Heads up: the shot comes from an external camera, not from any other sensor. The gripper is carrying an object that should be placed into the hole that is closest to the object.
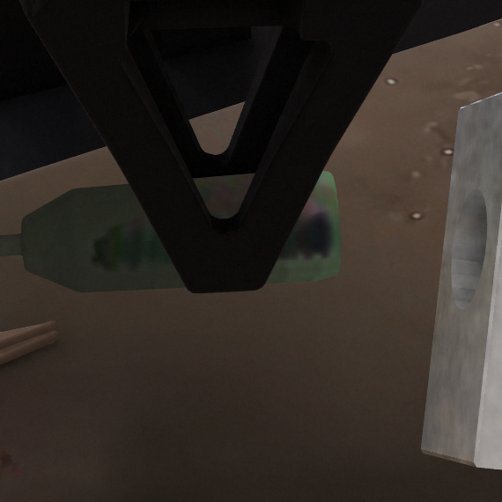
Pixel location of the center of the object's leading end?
(335, 223)

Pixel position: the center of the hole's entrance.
(468, 249)

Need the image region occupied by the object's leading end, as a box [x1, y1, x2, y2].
[328, 170, 341, 276]

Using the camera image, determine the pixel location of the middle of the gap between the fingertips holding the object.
(221, 258)

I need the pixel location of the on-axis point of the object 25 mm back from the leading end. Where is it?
(205, 232)

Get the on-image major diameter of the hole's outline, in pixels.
122

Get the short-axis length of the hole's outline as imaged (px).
33

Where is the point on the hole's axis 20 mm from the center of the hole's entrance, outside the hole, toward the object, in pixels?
(369, 236)

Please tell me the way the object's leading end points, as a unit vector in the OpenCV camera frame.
[0.99, -0.06, 0.16]

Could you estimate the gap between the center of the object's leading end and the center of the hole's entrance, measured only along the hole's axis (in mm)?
25.4

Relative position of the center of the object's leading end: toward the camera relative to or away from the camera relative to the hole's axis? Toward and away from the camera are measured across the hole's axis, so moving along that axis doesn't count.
Away

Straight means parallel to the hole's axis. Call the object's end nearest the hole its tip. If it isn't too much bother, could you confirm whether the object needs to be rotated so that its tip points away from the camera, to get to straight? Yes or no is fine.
Yes

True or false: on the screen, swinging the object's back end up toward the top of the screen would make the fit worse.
False

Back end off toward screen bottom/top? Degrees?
Toward screen bottom, 11°

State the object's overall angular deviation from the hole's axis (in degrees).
13
